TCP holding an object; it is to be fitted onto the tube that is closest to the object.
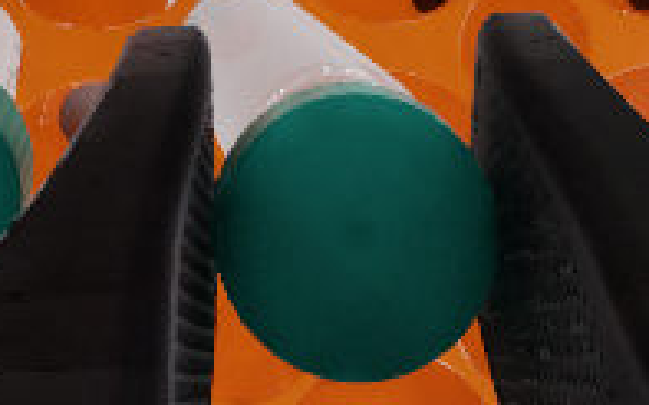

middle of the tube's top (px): [337, 159]
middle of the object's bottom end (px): [349, 222]
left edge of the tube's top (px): [238, 162]
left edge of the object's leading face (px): [209, 225]
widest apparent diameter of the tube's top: 199 px
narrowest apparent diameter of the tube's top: 191 px
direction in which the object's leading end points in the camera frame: [0.00, 0.14, 0.99]
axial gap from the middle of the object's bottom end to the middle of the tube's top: 9 mm
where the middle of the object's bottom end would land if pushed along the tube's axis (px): [327, 190]
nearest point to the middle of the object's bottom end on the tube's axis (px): [360, 188]

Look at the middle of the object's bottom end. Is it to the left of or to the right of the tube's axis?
left

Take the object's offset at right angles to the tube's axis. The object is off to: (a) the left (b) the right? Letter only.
a

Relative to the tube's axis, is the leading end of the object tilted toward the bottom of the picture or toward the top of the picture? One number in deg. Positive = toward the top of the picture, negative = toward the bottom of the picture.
-11

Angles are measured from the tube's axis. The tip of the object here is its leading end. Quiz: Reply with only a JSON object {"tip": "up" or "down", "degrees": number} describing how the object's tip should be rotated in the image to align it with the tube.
{"tip": "up", "degrees": 11}

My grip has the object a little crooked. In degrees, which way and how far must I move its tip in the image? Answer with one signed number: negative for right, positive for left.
8°

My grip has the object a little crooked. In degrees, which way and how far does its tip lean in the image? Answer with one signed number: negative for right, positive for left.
-8°

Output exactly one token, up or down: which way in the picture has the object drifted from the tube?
down
